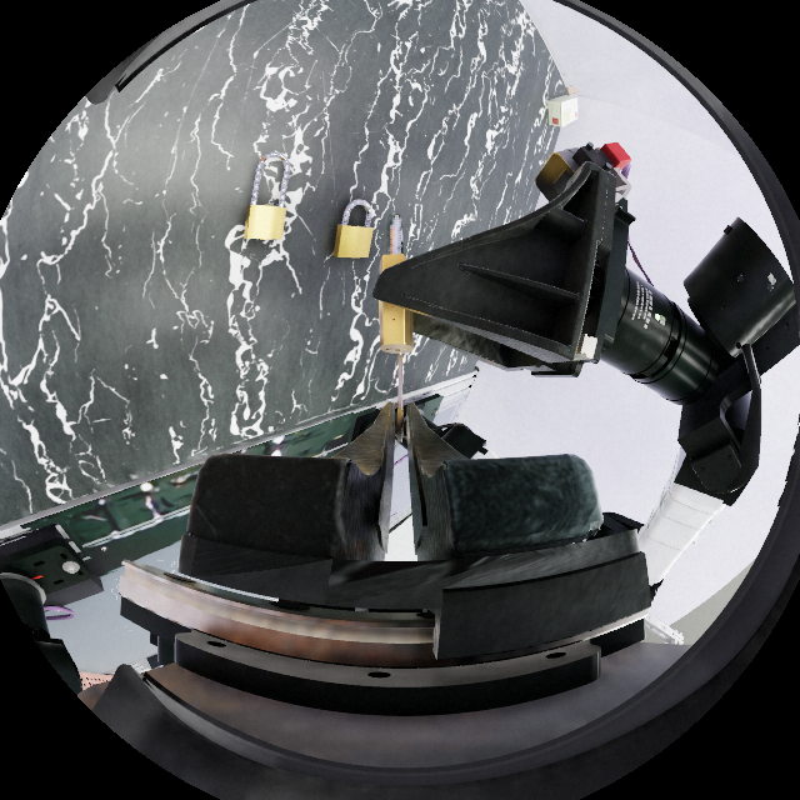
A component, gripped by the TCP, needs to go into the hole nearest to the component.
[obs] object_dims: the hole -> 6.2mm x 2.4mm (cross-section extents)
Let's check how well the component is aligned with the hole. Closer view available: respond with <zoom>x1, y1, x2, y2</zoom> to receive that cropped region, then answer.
<zoom>330, 320, 460, 450</zoom>
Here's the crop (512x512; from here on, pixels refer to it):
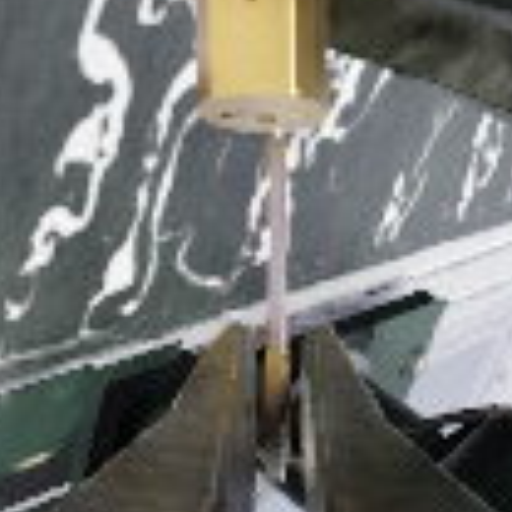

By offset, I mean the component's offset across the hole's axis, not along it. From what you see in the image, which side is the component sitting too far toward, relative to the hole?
The right

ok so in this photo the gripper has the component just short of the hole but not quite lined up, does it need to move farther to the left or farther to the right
farther to the left

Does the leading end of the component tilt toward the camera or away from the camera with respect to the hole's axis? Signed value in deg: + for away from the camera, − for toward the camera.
4

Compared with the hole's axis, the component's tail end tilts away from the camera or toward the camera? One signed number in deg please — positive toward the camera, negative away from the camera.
4

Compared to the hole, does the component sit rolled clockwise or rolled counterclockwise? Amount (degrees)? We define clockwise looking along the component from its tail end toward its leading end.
Can't tell exactly from this view: probably between 16 degrees clockwise and 37 degrees counterclockwise. A closer look or another angle would help.

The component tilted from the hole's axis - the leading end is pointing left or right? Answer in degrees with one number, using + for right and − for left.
1

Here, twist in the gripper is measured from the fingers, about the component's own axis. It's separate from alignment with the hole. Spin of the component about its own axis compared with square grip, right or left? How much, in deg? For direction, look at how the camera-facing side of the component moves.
Unclear from this view: somewhere between 20 degrees left and 33 degrees right. A closer look or another angle would help.
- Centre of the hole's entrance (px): [264, 118]
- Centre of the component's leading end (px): [277, 135]
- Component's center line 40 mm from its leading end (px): [276, 464]
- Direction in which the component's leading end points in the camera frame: [0.00, -1.00, -0.02]
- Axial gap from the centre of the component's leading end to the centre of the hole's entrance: 2 mm
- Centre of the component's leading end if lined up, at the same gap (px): [264, 135]
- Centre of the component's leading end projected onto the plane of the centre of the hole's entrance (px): [277, 118]
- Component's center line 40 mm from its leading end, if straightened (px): [282, 460]
